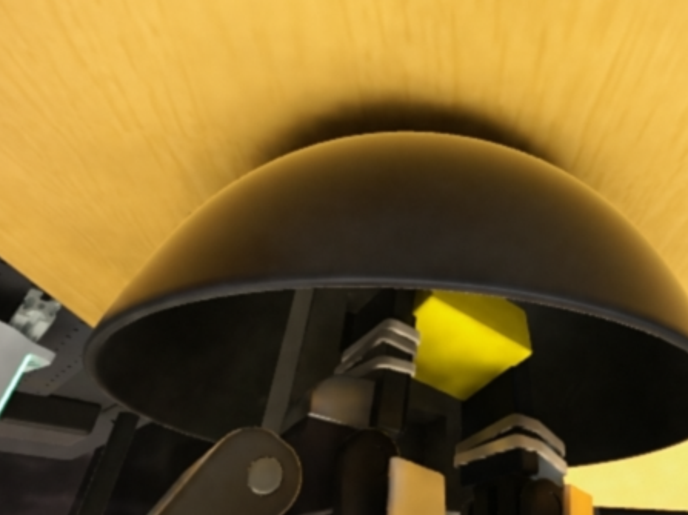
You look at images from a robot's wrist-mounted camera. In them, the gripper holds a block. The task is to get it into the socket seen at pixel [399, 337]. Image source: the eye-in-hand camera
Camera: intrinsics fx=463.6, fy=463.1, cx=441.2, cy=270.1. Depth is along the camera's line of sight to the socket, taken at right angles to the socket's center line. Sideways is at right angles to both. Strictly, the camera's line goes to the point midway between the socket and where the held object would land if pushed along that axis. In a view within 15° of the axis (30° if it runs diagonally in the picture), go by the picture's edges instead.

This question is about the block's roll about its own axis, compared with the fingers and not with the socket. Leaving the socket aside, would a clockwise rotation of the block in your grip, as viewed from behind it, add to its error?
Yes
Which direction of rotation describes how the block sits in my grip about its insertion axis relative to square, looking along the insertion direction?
Clockwise
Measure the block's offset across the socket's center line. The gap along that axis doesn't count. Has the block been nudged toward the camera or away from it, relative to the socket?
Toward it
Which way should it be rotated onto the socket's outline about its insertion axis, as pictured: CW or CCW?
CCW
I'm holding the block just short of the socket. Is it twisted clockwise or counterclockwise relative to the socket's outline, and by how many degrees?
Clockwise, 7.4 degrees.
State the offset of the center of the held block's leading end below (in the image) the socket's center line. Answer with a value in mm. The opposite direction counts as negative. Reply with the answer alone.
+8.7
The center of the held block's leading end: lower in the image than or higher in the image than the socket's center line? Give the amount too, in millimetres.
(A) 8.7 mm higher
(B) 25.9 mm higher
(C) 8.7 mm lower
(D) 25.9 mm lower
C
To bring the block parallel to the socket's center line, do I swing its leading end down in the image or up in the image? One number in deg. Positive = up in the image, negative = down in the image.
+5.0
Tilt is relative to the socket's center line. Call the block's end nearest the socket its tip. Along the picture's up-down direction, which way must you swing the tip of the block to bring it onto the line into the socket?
Upward
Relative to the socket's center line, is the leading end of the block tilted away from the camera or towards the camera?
Towards
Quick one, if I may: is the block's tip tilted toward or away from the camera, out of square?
Toward
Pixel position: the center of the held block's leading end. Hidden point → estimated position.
[419, 358]
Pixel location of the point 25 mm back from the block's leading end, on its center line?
[477, 310]
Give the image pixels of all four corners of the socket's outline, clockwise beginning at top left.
[348, 291], [450, 324], [448, 380], [338, 352]
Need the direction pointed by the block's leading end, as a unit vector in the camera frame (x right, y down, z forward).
[-0.61, 0.59, 0.53]
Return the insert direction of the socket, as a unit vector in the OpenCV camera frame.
[-0.52, 0.44, 0.73]
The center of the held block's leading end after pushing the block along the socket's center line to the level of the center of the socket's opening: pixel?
[396, 373]
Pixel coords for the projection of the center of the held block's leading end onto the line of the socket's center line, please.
[422, 320]
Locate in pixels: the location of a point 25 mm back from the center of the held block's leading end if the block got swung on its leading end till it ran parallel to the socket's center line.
[469, 327]
